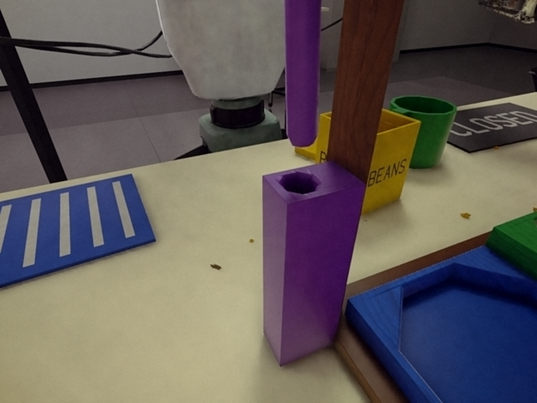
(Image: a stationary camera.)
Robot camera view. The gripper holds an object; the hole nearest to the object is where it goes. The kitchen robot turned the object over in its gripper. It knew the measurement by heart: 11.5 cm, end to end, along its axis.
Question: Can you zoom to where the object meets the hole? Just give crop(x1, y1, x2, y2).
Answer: crop(170, 10, 360, 200)
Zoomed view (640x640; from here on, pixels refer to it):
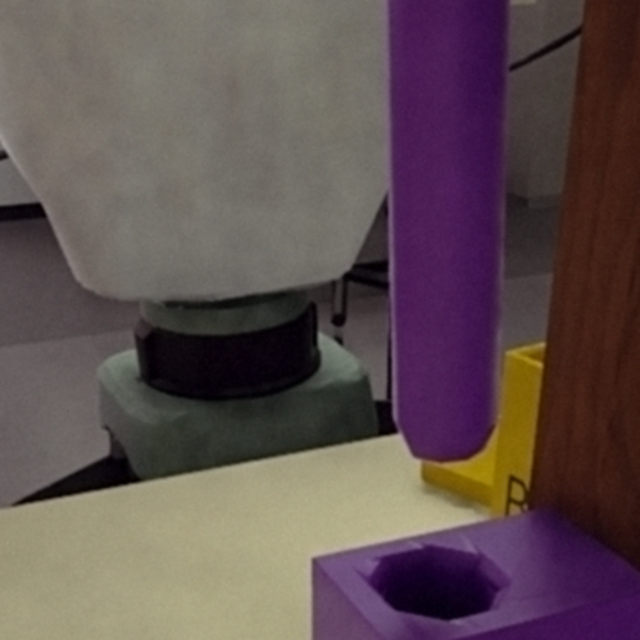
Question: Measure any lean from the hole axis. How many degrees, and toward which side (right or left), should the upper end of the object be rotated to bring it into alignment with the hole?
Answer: 3.5° to the right
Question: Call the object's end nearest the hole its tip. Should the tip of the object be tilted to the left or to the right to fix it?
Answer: The tip should be tilted to the left.
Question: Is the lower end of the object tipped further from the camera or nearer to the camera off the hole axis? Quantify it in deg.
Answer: Nearer, 3.0 deg
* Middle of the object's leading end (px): (445, 451)
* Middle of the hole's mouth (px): (439, 581)
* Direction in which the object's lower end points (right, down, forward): [0.05, 0.86, 0.51]
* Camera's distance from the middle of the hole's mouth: 11.1 cm
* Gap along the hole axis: 14.3 mm
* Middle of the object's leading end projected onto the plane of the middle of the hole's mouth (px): (436, 583)
